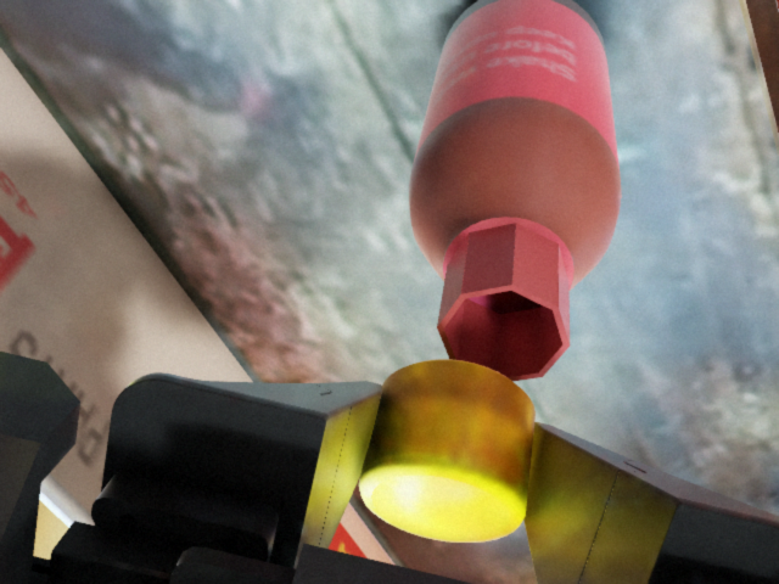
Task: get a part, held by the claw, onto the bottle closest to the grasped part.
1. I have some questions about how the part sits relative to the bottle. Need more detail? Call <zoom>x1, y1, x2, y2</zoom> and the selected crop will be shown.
<zoom>290, 224, 650, 584</zoom>
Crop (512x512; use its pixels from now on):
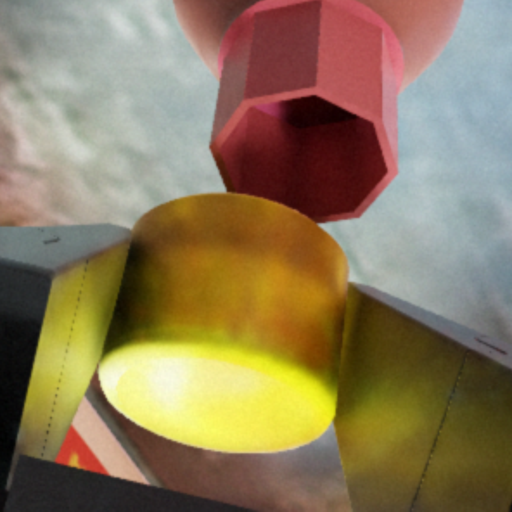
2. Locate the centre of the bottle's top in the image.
(303,160)
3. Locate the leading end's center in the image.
(239,249)
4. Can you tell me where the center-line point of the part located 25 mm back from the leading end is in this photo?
(214,397)
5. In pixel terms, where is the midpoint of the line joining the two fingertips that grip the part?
(239,278)
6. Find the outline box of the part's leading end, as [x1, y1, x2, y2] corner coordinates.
[135, 186, 346, 305]
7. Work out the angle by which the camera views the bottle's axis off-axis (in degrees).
41.1°
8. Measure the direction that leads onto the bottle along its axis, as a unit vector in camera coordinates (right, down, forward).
[0.15, -0.62, 0.77]
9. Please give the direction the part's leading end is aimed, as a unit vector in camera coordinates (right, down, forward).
[0.19, -0.76, 0.62]
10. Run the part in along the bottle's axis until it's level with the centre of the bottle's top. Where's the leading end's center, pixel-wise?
(243,213)
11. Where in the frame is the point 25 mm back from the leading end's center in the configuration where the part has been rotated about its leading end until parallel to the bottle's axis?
(223,377)
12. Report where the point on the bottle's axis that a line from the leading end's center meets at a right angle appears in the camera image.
(300,196)
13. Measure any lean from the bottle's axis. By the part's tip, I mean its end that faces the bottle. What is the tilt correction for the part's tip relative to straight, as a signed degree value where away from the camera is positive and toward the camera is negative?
+12.2°
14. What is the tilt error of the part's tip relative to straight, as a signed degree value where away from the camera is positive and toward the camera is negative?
-12.2°
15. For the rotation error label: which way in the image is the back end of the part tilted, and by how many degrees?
Left, 2.5°
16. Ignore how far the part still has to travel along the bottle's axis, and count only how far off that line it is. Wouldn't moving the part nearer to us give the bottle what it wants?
Yes
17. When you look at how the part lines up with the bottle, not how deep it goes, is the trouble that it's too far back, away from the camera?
Yes
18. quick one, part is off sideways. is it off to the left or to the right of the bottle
to the left
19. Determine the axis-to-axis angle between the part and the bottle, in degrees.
12.4°
